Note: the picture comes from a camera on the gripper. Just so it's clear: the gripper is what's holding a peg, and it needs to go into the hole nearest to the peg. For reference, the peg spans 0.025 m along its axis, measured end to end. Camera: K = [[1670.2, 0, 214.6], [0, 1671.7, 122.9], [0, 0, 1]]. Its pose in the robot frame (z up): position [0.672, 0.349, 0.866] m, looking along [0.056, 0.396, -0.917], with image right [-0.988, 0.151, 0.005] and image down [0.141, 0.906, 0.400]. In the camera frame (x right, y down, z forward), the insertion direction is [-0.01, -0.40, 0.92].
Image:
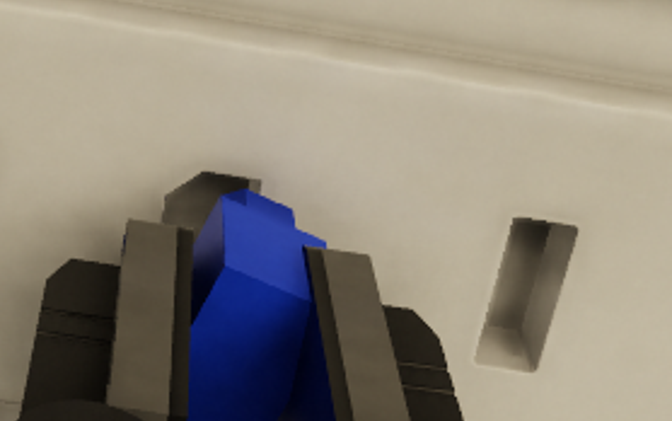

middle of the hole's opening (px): (201, 247)
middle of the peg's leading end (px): (227, 255)
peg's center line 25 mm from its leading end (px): (233, 373)
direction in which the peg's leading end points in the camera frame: [-0.02, -0.39, 0.92]
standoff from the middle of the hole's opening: 1.0 mm
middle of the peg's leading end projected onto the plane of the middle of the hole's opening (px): (227, 251)
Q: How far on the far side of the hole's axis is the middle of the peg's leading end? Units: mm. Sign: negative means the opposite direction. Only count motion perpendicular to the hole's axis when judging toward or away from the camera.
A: +0.5
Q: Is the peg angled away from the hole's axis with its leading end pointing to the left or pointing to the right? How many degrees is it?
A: left, 0.7°
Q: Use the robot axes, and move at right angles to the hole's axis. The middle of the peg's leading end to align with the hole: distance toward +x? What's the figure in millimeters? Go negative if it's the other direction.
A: +2.8
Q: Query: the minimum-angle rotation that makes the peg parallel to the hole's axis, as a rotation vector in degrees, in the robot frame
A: [-1, 1, 0]
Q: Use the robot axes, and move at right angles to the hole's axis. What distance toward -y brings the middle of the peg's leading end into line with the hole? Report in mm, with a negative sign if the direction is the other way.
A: +0.9
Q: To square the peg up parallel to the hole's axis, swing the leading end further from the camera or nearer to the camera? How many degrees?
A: nearer, 0.7°
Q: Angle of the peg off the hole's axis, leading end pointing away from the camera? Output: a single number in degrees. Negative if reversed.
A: +0.7
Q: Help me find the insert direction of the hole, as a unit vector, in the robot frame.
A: [0.00, 0.00, -1.00]
